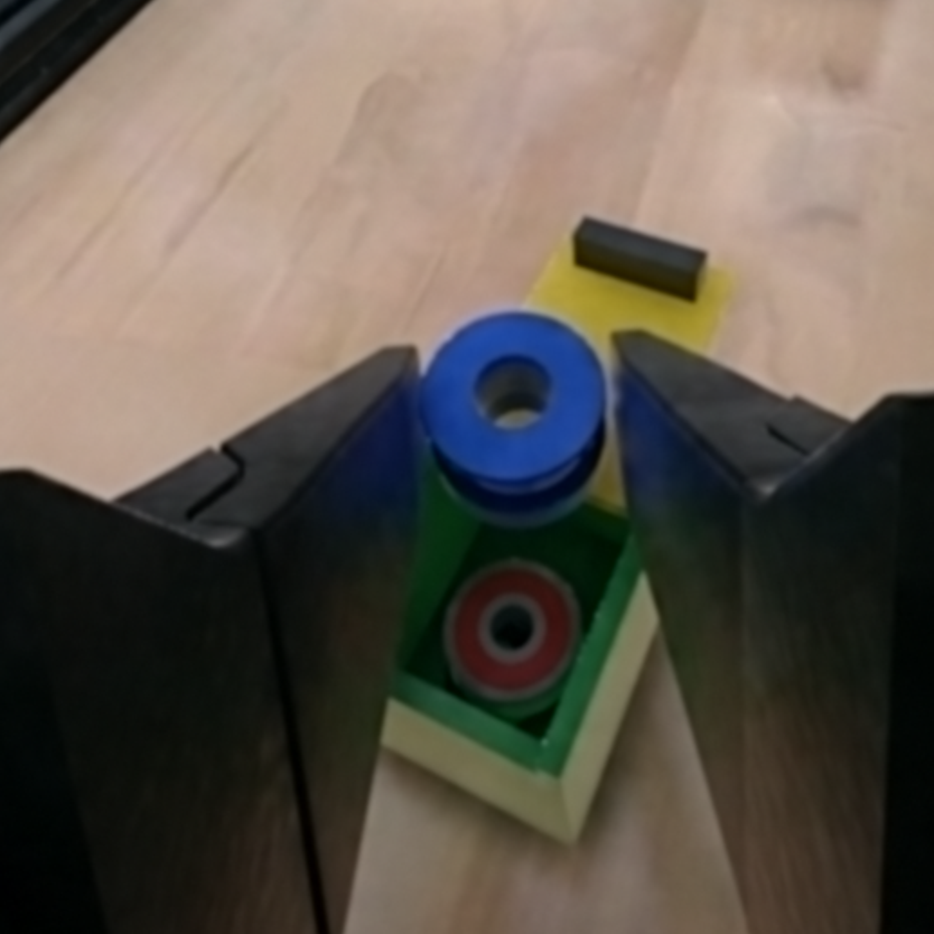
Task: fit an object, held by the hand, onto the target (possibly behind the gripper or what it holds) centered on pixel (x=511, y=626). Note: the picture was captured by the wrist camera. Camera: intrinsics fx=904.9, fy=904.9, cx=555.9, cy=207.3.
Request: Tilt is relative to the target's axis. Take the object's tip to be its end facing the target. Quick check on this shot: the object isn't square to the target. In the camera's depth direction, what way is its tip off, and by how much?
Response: Away from the camera, 7°
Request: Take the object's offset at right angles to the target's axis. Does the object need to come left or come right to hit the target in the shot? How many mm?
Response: Left, 5.6 mm
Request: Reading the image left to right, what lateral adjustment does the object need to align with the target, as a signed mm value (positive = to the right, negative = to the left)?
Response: -5.6 mm
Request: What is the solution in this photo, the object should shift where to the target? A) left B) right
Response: A
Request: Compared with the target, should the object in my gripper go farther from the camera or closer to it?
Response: It should go closer to the camera.
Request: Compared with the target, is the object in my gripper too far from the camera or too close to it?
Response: It's too far from the camera.
